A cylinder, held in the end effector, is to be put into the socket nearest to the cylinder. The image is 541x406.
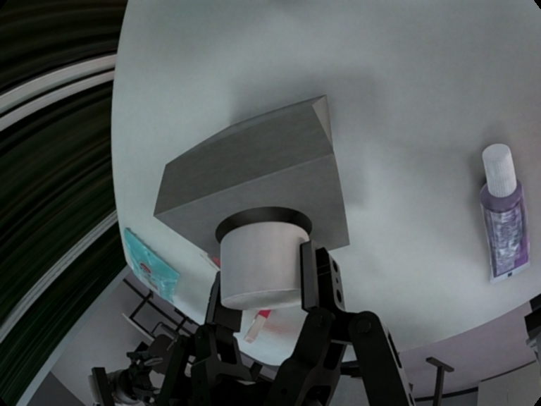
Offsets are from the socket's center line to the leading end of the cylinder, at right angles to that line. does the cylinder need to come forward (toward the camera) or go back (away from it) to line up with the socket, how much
forward, 4.8 mm
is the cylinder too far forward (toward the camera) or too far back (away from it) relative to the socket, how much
too far back, 4.8 mm
